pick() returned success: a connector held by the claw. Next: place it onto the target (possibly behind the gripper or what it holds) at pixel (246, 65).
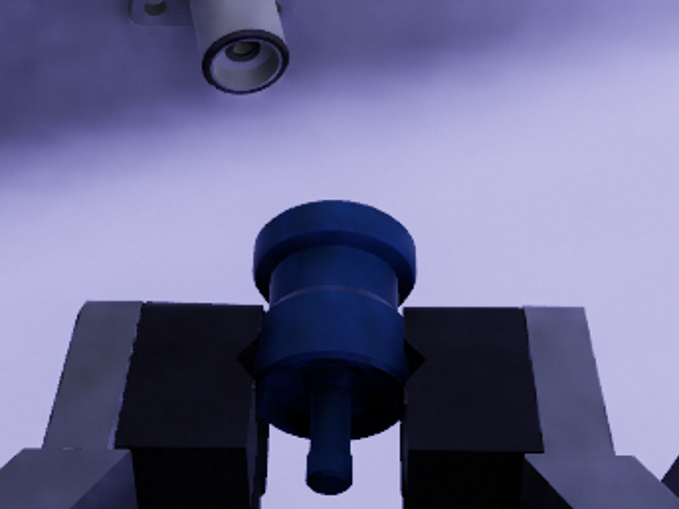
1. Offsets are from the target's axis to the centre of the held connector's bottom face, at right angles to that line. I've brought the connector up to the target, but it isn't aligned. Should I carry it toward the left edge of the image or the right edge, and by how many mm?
The left edge, 3.8 mm

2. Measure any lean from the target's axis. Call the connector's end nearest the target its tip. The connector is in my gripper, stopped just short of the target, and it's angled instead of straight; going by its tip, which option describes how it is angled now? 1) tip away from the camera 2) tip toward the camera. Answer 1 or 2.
1

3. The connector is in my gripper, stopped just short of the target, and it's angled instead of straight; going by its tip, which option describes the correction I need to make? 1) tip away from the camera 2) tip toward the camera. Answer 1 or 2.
2

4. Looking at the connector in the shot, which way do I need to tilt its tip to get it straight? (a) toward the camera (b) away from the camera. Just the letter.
a

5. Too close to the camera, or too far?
Too far.

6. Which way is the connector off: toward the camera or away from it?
Away from the camera, 2.3 mm.

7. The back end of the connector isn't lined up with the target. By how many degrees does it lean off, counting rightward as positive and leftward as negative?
-13°

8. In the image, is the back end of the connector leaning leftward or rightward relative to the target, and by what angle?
Leftward, 13°
